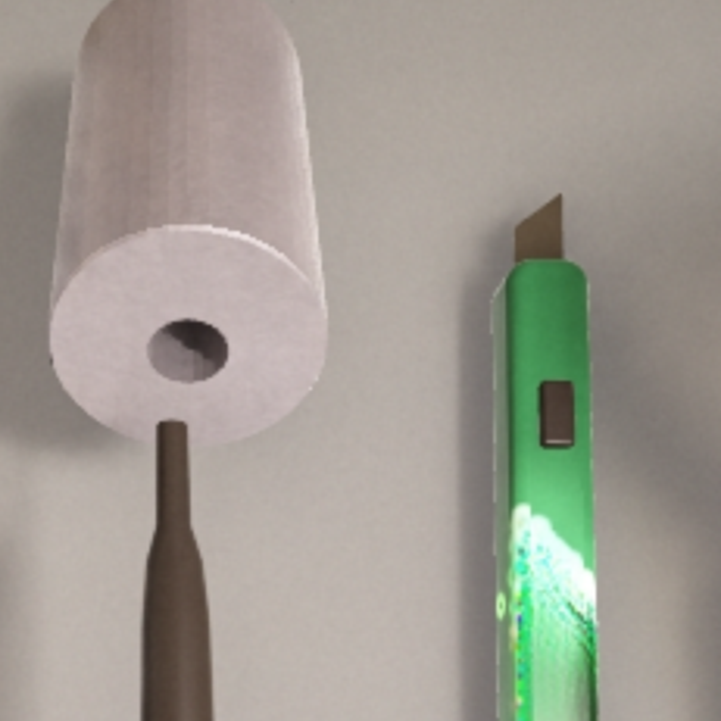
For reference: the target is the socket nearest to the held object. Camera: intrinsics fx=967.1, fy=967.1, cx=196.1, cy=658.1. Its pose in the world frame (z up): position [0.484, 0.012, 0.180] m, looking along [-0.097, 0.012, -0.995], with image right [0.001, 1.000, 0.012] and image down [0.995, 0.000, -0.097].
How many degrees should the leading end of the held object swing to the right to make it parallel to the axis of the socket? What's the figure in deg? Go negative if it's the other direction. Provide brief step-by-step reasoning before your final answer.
Leading end at [172, 426]
30 mm back along its center line: [176, 662]
If it were straight, that would be at [170, 631]
The difference has a component of 5.8 px to the right
At about 8.84 px/mm, that's 5.8 / 8.84 = 0.7 mm
Its back end leans asin(0.7 / 30) = 1° that way, so its leading end points to the left
=> 1
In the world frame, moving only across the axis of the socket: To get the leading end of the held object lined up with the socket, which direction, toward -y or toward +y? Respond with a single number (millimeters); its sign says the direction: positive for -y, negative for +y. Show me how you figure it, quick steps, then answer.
Move to the right ≈ 2.0 mm, along [0.00, 1.00, -0.01]
Move away from the viewer ≈ -0.4 mm, along [0.42, -0.01, -0.91]
y: 2.0 × 1.0 + -0.4 × -0.01 = 2.0 mm
=> -2.0
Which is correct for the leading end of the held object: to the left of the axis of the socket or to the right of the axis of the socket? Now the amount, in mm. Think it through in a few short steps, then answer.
Leading end at [172, 426], socket at [188, 352]
Gap along the axis ≈ 12.8 mm
Pushed straight in, it lands at [172, 354]
Its miss has a component of 15.1 px to the left
Scale that way ≈ 7.64 px/mm
Offset = 15.1 / 7.64 = 2.0 mm
=> 2.0 mm left
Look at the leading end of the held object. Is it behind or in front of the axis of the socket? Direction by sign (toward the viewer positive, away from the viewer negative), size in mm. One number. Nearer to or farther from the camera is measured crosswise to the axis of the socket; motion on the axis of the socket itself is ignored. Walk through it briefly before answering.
Leading end at [172, 426], socket at [188, 352]
Gap along the axis ≈ 12.8 mm
Pushed straight in, it lands at [172, 354]
Its miss has a component of 2.2 px away from the viewer
Scale that way ≈ 5.94 px/mm
Offset = 2.2 / 5.94 = 0.4 mm
=> -0.4
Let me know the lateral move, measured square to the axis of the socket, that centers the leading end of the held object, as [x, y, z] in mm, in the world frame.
[-0.1, 2.0, 0.3]
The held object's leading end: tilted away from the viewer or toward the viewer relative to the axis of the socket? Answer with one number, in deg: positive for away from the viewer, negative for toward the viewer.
-18
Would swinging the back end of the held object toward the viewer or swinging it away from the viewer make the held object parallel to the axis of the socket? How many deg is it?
18° toward
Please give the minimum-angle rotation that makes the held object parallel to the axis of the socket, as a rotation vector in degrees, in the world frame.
[0, -18, -1]
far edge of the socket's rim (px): [187, 383]
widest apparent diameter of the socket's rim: 81 px
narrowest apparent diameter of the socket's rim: 63 px
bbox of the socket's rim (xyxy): [147, 319, 228, 382]
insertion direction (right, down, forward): [-0.01, -0.86, 0.51]
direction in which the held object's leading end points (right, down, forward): [-0.02, -0.98, 0.21]
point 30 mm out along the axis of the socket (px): [188, 535]
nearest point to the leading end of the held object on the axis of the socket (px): [188, 424]
